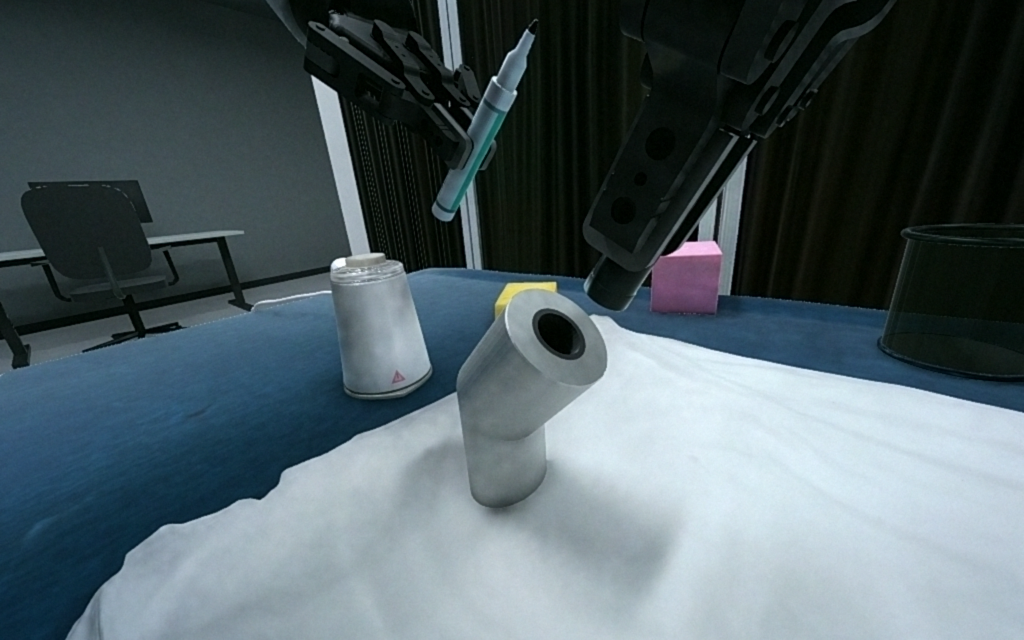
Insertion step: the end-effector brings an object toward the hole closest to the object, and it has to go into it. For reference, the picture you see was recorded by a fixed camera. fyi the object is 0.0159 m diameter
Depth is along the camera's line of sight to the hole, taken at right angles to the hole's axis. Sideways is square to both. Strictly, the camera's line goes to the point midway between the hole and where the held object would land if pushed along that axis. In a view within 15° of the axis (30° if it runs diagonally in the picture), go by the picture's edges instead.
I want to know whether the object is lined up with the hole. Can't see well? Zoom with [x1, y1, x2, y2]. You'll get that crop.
[440, 240, 620, 420]
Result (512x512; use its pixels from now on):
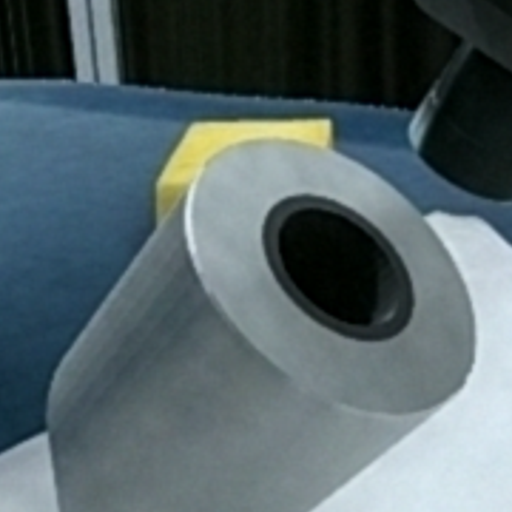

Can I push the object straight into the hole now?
Not yet. Swing the object's back end 11° right and 3° to the near side, pivoting on its leading end. Shift the object 2.4 mm left. Then guide it straight in.

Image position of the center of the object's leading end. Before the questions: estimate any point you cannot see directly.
(469, 158)

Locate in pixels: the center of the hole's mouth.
(339, 264)

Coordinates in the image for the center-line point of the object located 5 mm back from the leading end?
(490, 125)

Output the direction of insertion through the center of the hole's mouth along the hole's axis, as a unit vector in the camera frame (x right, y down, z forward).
[-0.45, 0.59, 0.67]

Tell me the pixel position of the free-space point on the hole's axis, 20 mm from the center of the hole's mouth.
(428, 171)

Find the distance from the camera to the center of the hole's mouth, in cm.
14.3 cm

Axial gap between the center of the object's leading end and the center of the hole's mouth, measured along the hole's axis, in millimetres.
25.5 mm

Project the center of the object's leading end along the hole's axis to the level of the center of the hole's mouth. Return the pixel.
(351, 279)

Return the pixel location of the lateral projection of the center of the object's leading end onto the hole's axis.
(455, 142)

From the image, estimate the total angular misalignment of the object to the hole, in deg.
11
